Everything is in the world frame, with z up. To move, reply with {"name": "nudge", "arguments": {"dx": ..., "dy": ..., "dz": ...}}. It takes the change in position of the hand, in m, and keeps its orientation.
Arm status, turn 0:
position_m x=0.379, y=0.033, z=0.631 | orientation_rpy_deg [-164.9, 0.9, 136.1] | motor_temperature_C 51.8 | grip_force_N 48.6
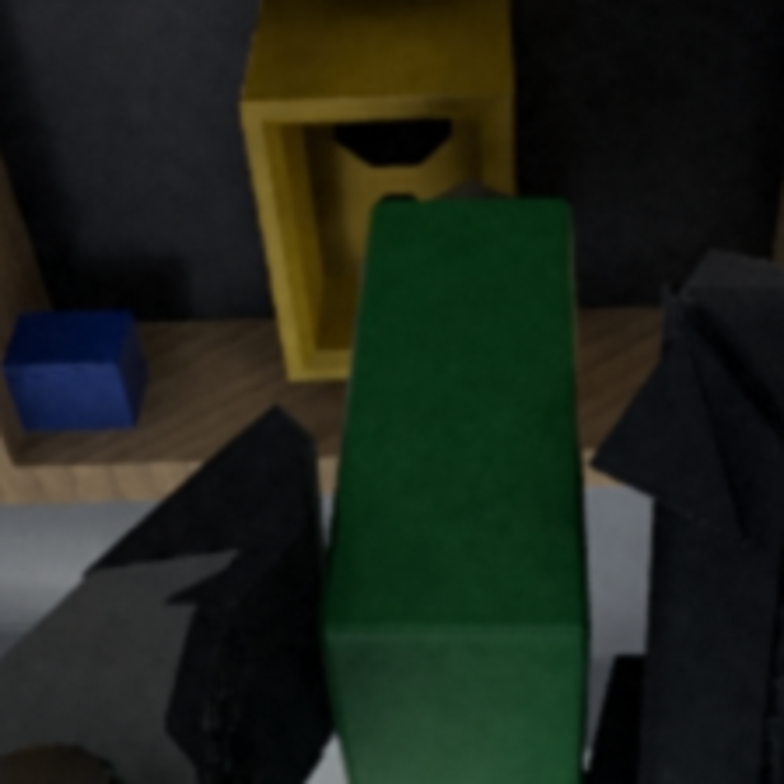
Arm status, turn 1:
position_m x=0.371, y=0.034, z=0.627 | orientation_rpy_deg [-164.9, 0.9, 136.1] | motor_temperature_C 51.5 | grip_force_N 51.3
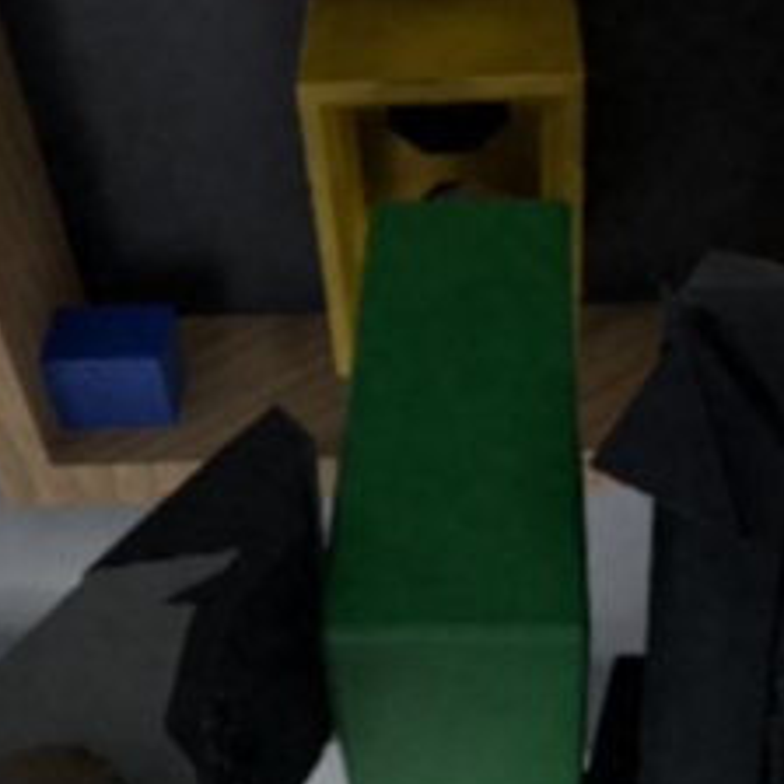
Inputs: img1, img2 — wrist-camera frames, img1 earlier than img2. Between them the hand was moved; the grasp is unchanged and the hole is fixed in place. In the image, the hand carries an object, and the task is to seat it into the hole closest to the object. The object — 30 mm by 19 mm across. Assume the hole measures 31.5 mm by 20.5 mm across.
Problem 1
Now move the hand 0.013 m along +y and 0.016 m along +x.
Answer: {"name": "nudge", "arguments": {"dx": 0.016, "dy": 0.013, "dz": 0.000}}
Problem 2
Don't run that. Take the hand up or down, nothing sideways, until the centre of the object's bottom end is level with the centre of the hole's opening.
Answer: {"name": "nudge", "arguments": {"dx": 0.000, "dy": 0.000, "dz": -0.001}}
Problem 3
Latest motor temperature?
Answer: 51.5 C
